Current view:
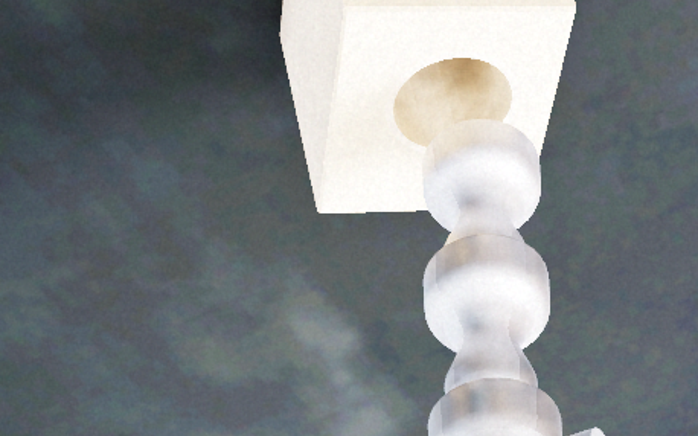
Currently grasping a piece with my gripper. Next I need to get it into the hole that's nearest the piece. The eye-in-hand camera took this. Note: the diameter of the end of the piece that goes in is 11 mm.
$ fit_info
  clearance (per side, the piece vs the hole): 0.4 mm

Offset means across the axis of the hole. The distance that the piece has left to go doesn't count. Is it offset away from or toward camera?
Toward
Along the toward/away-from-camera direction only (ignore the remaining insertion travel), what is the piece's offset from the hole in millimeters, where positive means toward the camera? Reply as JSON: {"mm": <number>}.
{"mm": 1}
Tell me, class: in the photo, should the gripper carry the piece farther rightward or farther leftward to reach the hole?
It should carry it farther leftward.
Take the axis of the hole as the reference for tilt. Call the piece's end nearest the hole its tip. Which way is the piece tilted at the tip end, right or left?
Right
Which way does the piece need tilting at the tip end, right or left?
Left
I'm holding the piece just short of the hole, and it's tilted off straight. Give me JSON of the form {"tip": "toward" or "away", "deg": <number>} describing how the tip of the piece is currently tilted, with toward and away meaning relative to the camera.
{"tip": "away", "deg": 7.8}
